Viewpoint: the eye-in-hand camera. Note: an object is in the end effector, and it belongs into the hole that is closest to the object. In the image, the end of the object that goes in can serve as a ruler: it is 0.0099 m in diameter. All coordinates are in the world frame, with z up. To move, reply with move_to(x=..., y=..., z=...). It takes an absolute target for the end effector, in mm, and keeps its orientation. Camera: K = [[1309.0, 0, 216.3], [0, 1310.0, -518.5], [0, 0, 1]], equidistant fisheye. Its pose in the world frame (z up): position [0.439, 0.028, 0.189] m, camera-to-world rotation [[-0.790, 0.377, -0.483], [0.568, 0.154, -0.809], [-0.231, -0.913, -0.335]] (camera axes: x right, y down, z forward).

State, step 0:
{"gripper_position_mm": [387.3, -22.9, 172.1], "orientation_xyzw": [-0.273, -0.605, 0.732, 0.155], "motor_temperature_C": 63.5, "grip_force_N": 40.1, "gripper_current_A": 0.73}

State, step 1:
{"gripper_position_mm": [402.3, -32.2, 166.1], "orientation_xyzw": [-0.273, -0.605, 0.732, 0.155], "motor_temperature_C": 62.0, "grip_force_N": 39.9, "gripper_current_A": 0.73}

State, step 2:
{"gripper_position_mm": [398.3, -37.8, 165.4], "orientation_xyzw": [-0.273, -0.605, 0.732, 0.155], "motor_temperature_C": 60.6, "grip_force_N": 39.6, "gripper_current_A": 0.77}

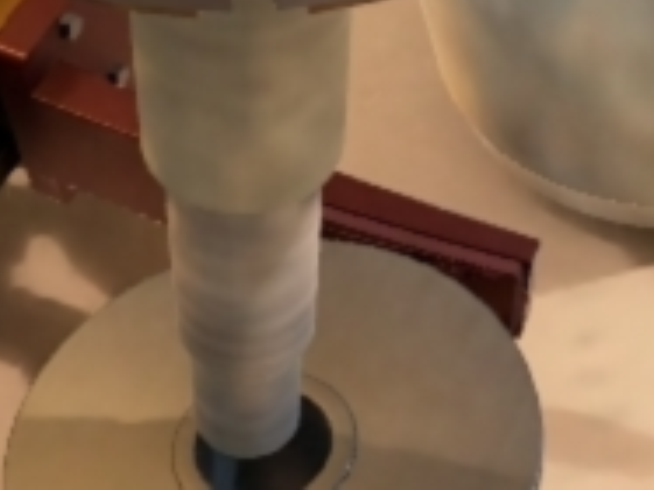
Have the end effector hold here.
move_to(x=398.3, y=-37.8, z=165.4)
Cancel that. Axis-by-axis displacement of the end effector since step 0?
[11.0, -14.9, -6.7]
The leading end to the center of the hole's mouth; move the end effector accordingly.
move_to(x=398.0, y=-37.6, z=159.7)
